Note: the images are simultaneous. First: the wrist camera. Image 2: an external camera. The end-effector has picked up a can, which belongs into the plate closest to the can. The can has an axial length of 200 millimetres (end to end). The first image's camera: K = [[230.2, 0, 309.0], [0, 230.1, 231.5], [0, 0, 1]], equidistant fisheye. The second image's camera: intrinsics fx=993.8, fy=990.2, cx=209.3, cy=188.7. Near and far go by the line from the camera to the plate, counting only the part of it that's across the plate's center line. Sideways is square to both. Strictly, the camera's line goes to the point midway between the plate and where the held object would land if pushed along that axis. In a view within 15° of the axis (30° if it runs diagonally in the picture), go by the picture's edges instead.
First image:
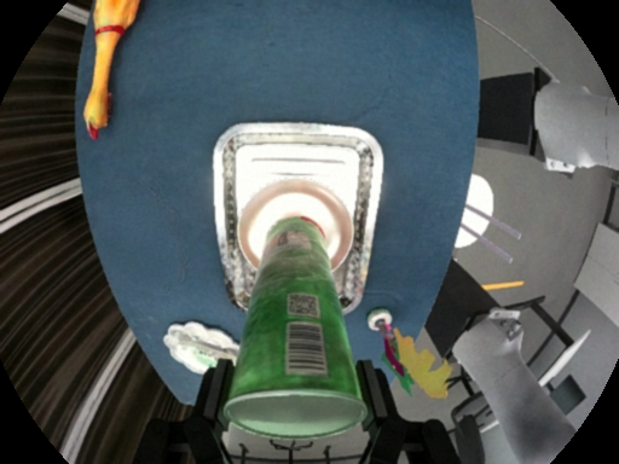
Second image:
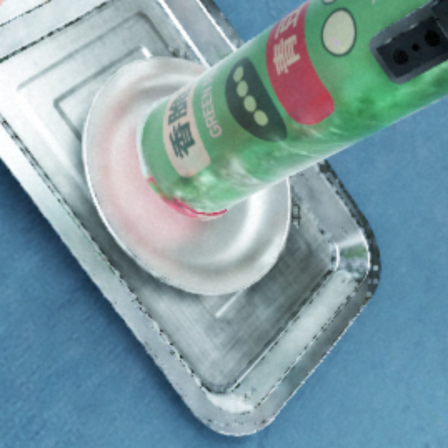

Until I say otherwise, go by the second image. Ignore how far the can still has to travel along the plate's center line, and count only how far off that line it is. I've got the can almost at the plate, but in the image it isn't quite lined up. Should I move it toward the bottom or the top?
bottom
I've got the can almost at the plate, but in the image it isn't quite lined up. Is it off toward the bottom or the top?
top
